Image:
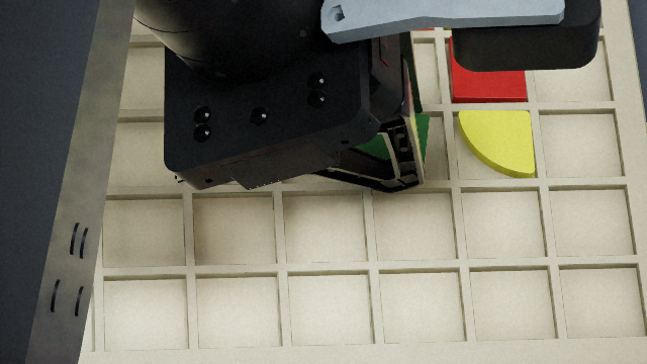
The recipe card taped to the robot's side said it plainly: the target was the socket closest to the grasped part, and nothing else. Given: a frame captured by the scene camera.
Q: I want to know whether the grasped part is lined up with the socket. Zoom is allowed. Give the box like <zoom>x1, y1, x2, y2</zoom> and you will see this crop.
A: <zoom>300, 60, 500, 260</zoom>
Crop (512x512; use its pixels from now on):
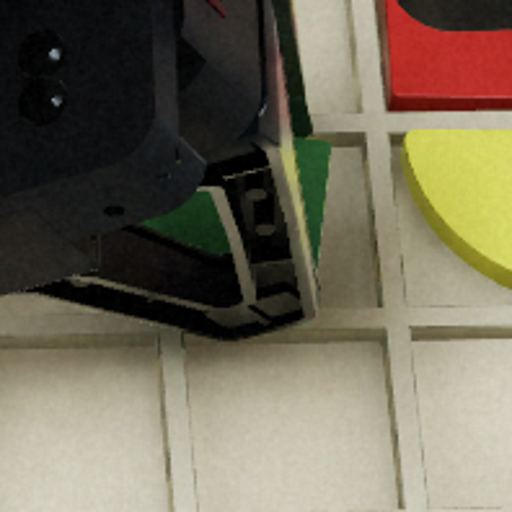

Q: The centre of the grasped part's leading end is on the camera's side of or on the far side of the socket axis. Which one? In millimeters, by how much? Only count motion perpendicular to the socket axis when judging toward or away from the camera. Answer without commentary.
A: camera's side, 6 mm

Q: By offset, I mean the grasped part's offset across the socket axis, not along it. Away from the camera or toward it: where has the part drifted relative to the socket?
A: Toward it
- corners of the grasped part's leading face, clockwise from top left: (138,135), (329,159), (310,326), (116,302)

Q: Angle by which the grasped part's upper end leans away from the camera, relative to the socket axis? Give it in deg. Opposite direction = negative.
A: -1
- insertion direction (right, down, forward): [-0.07, 0.49, 0.87]
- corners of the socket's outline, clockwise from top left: (165,136), (364,132), (383,307), (180,311)
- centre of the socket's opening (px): (273,221)

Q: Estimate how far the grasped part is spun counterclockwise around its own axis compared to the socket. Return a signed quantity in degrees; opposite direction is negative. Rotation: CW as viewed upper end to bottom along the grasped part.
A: -11

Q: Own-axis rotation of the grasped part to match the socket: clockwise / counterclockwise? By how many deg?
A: counterclockwise, 11°
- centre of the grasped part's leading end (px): (223,230)
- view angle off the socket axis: 31°
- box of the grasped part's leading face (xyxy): [116, 135, 329, 326]
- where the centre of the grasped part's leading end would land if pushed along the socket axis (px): (219,250)
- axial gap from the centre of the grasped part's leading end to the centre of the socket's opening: 5 mm
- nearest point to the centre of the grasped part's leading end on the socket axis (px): (277,200)
